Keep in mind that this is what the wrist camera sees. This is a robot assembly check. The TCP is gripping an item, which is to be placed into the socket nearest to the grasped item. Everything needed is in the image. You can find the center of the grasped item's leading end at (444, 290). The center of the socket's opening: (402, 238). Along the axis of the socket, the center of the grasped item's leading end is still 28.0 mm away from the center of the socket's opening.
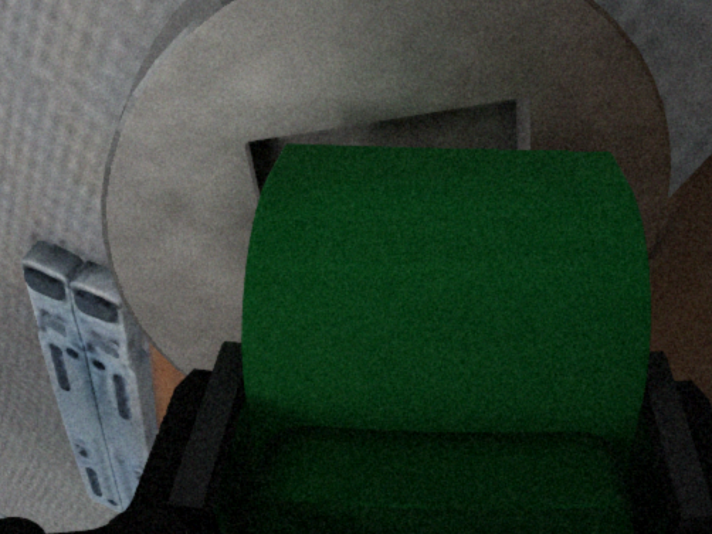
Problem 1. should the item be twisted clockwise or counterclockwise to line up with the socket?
counterclockwise
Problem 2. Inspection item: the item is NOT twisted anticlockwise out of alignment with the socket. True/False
True
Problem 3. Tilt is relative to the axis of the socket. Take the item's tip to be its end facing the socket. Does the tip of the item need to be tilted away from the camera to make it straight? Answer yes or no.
no
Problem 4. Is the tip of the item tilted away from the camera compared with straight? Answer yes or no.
yes
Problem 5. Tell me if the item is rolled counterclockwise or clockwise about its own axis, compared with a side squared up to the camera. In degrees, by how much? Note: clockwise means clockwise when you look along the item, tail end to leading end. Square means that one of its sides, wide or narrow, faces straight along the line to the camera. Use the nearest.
clockwise, 2 degrees
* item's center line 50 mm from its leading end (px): (443, 468)
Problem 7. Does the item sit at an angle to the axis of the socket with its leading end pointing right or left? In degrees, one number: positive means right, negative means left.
11
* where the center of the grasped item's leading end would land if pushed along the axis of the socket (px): (417, 216)
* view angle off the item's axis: 32 degrees
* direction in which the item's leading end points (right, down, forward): [0.03, -0.29, 0.96]
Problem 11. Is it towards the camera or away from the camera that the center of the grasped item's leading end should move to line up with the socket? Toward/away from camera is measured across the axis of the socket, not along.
away
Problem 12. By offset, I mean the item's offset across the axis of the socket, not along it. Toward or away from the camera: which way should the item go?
Away from the camera
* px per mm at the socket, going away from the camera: 3.4
